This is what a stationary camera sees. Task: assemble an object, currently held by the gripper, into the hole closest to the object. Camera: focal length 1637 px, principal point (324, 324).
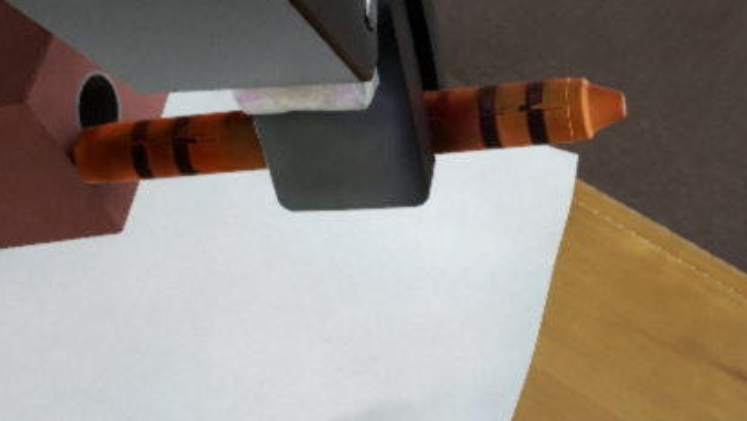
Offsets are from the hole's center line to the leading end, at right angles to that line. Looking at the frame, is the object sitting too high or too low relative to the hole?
Too low
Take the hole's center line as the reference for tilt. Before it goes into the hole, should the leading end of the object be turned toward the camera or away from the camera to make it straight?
away
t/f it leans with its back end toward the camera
false
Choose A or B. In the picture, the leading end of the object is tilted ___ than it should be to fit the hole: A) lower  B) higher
B
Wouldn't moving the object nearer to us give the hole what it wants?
No
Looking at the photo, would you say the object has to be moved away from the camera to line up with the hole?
Yes
